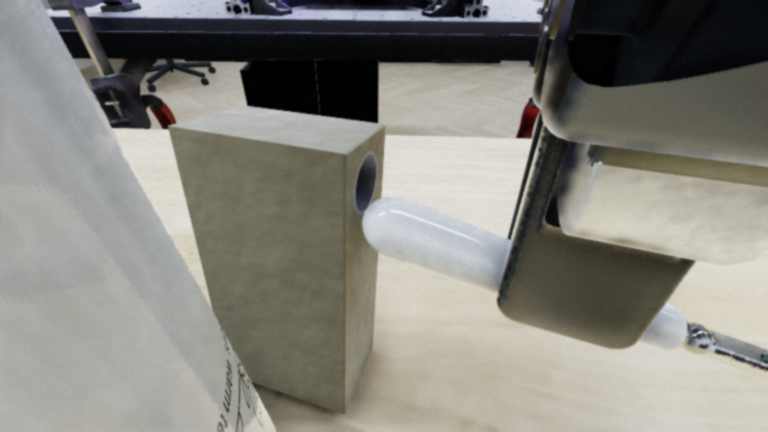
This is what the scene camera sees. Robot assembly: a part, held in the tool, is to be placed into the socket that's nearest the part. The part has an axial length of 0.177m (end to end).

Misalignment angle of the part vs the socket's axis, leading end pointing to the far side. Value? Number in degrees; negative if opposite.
0

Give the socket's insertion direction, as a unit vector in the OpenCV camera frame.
[-0.95, -0.19, 0.24]

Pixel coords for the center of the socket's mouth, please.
(366, 183)

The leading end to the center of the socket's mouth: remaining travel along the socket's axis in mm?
2.8 mm

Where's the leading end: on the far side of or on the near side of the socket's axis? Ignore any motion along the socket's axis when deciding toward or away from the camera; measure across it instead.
Near side

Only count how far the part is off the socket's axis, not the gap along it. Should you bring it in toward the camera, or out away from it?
Out away from it

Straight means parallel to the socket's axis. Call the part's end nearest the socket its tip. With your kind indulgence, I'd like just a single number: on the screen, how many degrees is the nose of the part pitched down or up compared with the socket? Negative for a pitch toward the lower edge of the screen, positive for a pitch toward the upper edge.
+9°

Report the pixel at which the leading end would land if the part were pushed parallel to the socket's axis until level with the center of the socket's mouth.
(352, 212)

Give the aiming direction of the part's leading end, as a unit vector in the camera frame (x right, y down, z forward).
[-0.92, -0.33, 0.22]

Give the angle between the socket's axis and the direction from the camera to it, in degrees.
73

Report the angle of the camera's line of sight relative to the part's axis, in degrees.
74
